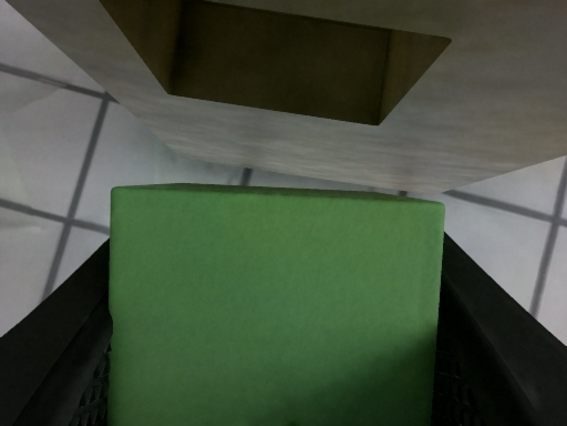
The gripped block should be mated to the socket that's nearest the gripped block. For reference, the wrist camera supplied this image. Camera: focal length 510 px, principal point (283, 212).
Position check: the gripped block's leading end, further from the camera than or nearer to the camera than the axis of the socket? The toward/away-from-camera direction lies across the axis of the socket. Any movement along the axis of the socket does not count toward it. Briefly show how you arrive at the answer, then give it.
Leading end at (278, 189), socket at (272, 74)
Gap along the axis ≈ 14.0 mm
Pushed straight in, it lands at (293, 87)
Its miss has a component of 9.1 px further from the camera
Scale that way ≈ 2.4 px/mm
Offset = 9.1 / 2.4 = 3.8 mm
So: further
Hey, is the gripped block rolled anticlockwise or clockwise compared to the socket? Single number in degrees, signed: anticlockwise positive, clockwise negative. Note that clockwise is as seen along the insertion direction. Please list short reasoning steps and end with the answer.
Across its leading end, its midline runs from (152, 183) to (403, 195)
Matched to the socket, that would run from (152, 183) to (404, 195)
So it's rolled about 1° clockwise
So: -1
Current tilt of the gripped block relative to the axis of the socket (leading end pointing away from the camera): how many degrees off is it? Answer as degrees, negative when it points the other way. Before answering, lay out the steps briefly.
If it were straight, the gripped block would be seen about 84° from end-on
It's seen about 91° from end-on
Its tail end leans 91 - 84 = 7° further from the camera, so its leading end points nearer to the camera
So: -7
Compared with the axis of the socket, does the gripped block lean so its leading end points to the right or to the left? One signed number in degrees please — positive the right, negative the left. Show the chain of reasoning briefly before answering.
Leading end at (278, 189)
30 mm back along its center line: (268, 409)
If it were straight, that would be at (245, 418)
The difference has a component of 22.7 px to the right
At about 7.5 px/mm, that's 22.7 / 7.5 = 3.0 mm
Its tail end leans asin(3.0 / 30) = 6° that way, so its leading end points to the left
So: -6
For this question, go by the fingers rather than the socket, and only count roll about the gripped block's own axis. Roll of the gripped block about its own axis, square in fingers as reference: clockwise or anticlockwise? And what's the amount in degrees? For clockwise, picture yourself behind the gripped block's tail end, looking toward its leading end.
anticlockwise, 1°
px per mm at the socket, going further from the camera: 2.6
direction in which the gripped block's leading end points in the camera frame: [0.05, -1.00, -0.07]
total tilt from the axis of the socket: 9°
